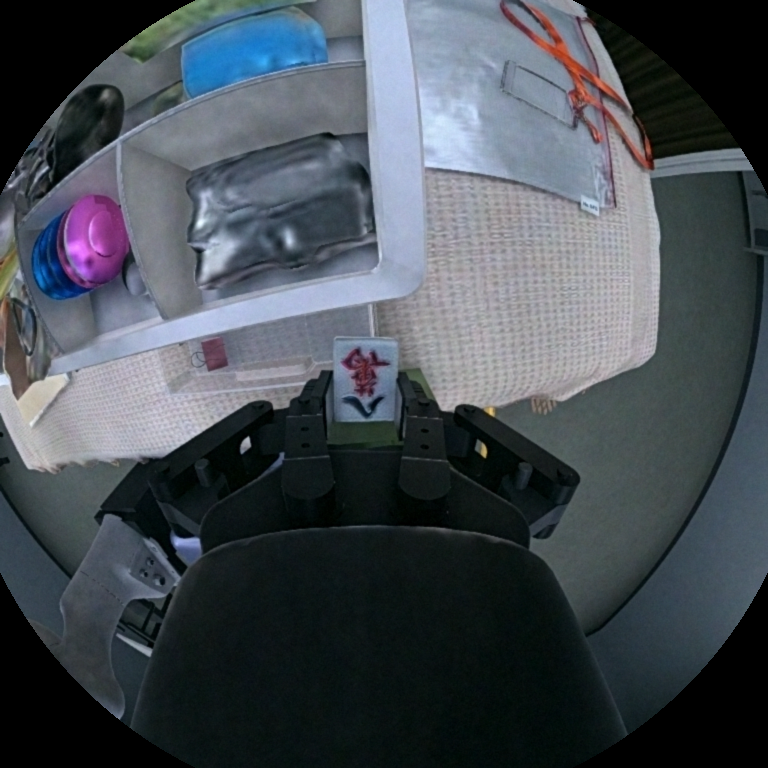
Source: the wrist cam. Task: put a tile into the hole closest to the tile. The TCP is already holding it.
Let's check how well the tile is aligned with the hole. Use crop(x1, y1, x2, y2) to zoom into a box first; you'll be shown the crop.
crop(250, 310, 430, 490)
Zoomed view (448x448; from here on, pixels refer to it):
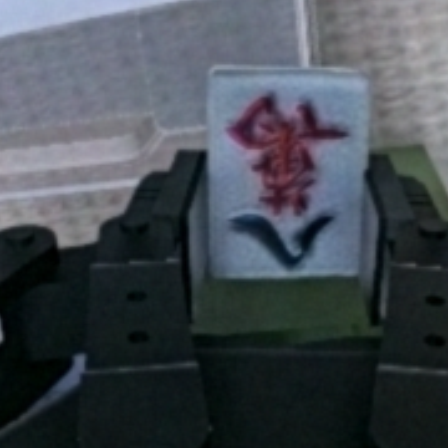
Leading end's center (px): [282, 264]
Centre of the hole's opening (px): [292, 354]
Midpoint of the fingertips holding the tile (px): [282, 203]
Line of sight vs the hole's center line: 54°
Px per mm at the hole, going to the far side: 2.5
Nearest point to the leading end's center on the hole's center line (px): [281, 264]
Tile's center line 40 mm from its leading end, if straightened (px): [261, 86]
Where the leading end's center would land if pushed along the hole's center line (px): [293, 354]
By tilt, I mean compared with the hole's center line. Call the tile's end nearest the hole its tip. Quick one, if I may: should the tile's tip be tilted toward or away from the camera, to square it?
Away
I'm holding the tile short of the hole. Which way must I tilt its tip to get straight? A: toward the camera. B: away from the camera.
B
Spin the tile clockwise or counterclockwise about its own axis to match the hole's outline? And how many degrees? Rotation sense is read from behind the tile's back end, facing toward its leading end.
Clockwise, 7°
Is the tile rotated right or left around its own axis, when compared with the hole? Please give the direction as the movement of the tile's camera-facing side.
Right
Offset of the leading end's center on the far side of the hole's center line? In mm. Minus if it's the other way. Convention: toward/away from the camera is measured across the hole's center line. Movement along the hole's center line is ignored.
0
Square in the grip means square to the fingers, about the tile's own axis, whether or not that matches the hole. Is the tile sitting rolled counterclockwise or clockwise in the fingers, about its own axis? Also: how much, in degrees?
Counterclockwise, 6°
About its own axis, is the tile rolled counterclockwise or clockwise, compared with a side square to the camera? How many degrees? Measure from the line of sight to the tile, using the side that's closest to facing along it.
Counterclockwise, 7°
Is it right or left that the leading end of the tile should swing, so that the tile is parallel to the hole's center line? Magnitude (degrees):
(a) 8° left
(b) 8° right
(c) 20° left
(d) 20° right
b
